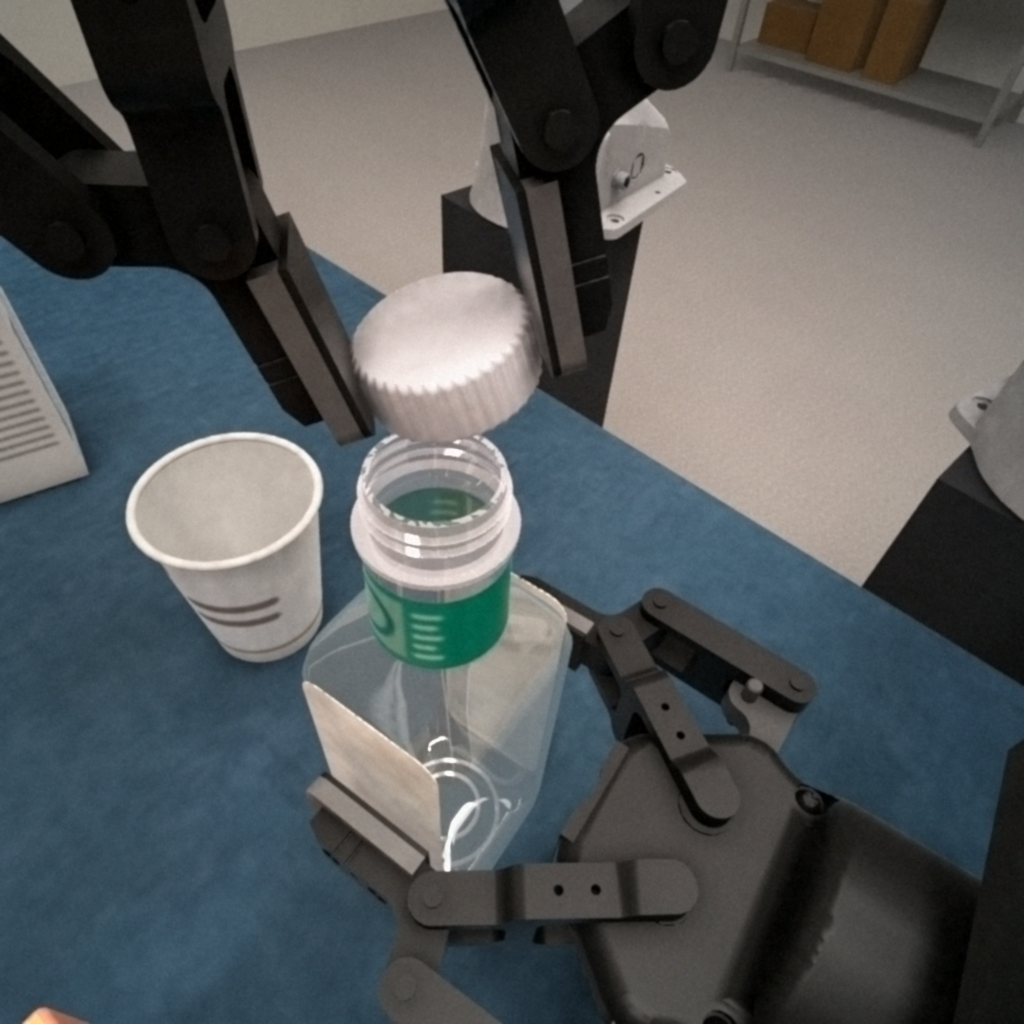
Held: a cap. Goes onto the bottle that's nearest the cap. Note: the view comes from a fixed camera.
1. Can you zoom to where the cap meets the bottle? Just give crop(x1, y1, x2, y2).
crop(330, 220, 640, 530)
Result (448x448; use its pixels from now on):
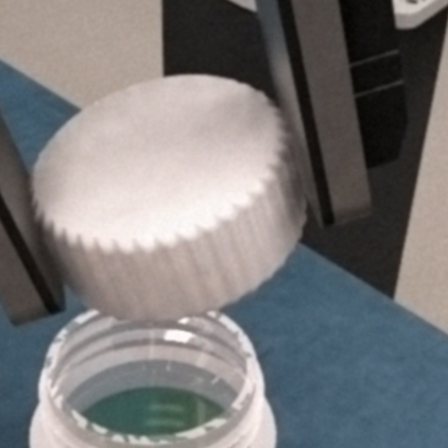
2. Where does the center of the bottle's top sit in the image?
[151, 364]
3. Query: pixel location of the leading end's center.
[181, 229]
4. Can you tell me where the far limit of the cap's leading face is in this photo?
[176, 151]
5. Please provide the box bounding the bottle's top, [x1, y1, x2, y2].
[45, 295, 257, 444]
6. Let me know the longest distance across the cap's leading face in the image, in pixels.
257
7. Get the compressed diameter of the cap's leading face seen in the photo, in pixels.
166
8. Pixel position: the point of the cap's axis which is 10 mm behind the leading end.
[161, 175]
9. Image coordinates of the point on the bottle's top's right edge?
[257, 362]
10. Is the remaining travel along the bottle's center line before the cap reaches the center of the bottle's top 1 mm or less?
no
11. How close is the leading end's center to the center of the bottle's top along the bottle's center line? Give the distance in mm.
13.1 mm
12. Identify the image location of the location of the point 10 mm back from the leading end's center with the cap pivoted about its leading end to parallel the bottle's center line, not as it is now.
[180, 170]
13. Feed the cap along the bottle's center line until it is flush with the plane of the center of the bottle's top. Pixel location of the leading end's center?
[181, 299]
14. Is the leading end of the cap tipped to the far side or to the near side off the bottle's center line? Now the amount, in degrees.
4° to the far side
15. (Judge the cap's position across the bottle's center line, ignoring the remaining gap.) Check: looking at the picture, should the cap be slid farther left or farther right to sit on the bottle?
Farther left
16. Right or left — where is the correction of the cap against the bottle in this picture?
Left
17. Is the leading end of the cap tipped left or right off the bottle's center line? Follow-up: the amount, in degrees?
15° right
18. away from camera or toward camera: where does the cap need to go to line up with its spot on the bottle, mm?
toward camera, 14.1 mm
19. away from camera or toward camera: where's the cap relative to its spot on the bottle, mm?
away from camera, 14.1 mm
